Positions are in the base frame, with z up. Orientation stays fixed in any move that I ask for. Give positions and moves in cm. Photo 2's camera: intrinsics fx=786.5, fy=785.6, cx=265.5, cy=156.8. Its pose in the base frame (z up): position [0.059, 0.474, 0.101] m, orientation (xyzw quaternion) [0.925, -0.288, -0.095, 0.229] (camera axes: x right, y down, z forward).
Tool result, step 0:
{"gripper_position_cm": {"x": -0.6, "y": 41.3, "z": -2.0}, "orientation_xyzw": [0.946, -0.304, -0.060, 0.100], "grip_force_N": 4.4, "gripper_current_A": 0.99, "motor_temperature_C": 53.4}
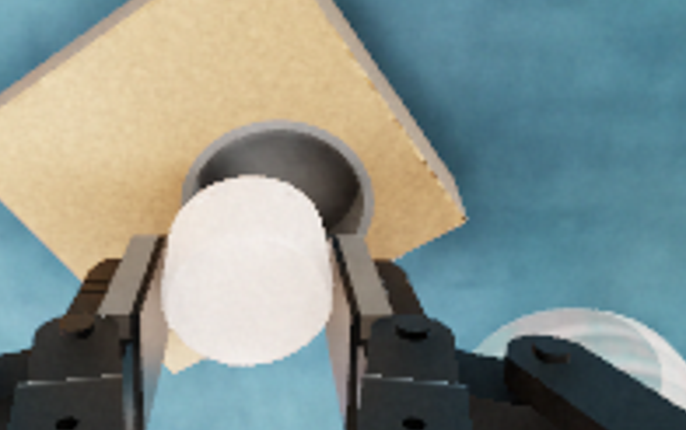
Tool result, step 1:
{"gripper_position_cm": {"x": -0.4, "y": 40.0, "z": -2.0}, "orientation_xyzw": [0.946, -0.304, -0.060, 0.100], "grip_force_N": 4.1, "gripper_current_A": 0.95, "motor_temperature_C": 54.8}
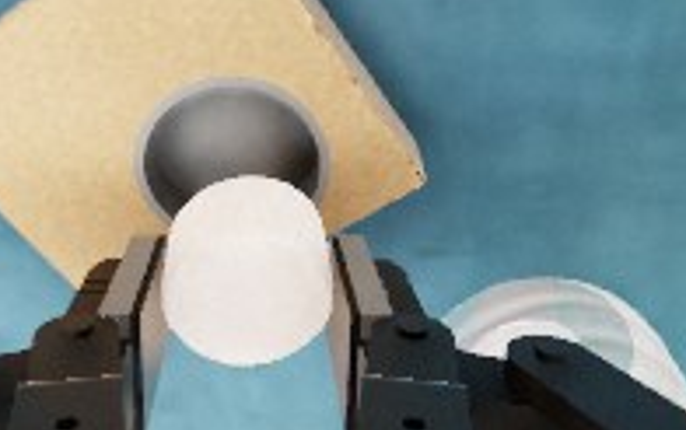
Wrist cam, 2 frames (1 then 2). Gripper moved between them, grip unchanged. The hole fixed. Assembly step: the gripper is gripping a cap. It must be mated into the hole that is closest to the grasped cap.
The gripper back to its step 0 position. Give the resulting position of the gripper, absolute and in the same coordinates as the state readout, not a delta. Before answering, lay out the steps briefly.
Now at {"x": -0.4, "y": 40.0, "z": -2.0}
Move by {"x": -0.2, "y": 1.3, "z": 0.0}
x: -0.4 - 0.2 = -0.6
y: 40.0 + 1.3 = 41.3
z: -2.0 + 0.0 = -2.0
Answer: {"x": -0.6, "y": 41.3, "z": -2.0}
